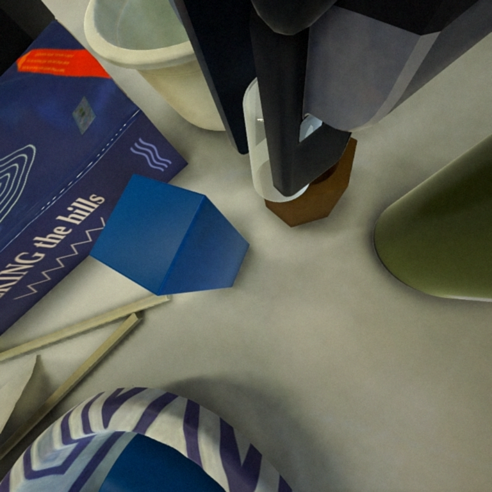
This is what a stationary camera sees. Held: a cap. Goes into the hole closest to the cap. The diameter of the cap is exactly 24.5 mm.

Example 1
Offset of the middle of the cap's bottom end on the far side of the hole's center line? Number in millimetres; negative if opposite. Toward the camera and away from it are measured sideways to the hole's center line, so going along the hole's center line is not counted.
-10.3

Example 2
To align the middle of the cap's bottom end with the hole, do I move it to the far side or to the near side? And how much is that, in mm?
Far side, 10.3 mm

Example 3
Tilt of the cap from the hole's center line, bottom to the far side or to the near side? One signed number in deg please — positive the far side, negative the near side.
-3

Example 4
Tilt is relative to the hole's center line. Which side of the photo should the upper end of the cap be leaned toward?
The left.

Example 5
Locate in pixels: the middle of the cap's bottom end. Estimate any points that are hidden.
[280, 177]

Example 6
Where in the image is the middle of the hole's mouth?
[305, 158]

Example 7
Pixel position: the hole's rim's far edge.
[307, 132]

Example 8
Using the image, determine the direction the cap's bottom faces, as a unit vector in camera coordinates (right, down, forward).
[0.18, 0.27, 0.95]

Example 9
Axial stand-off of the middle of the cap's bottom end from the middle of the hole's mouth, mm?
1.4 mm

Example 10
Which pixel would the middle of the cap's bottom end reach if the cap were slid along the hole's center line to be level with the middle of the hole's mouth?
[280, 179]

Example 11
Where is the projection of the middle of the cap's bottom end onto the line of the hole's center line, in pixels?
[306, 156]
